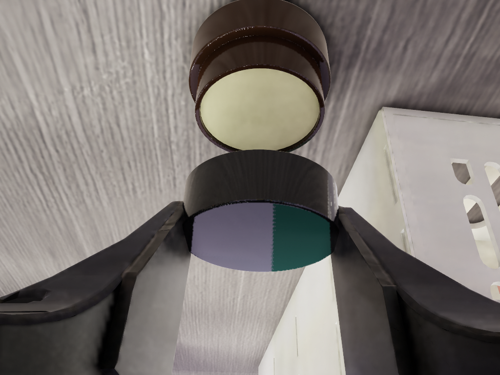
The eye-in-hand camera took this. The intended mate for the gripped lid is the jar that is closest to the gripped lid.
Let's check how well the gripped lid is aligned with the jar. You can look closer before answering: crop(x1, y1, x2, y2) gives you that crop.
crop(140, 40, 420, 320)
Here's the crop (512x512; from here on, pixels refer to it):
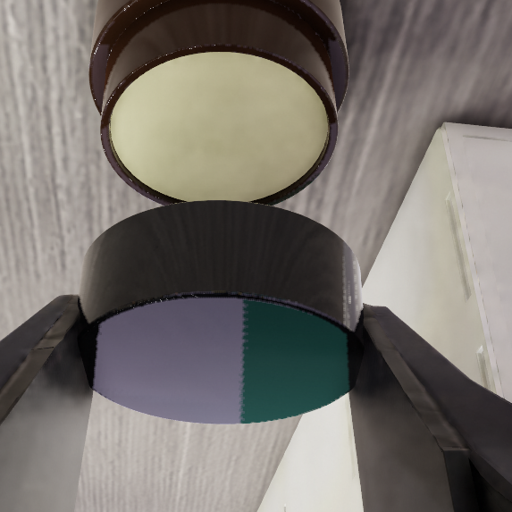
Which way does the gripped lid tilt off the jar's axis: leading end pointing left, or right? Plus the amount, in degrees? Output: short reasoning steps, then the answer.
Leading end at (220, 281)
10 mm back along its center line: (219, 336)
If it were straight, that would be at (220, 333)
The difference has a component of 1.6 px left
At about 6.4 px/mm, that's 1.6 / 6.4 = 0.2 mm
Its back end leans asin(0.2 / 10) = 1° that way, so its leading end points right
Answer: right, 1°
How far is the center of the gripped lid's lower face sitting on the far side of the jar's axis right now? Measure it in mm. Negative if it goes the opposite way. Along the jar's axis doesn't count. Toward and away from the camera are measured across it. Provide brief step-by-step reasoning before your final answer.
Leading end at (220, 281), jar at (219, 139)
Gap along the axis ≈ 22.1 mm
Pushed straight on, it lands at (219, 180)
Its miss has a component of 41.3 px away from the camera
Scale that way ≈ 4.02 px/mm
Offset = 41.3 / 4.02 = 10.3 mm
Answer: +10.3
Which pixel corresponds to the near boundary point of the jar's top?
(218, 43)
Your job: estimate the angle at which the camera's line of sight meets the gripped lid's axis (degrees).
59°
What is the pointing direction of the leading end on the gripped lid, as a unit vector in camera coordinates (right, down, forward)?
[0.03, -0.85, 0.53]
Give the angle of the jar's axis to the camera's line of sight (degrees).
45°
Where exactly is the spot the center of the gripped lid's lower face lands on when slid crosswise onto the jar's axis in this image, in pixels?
(219, 242)
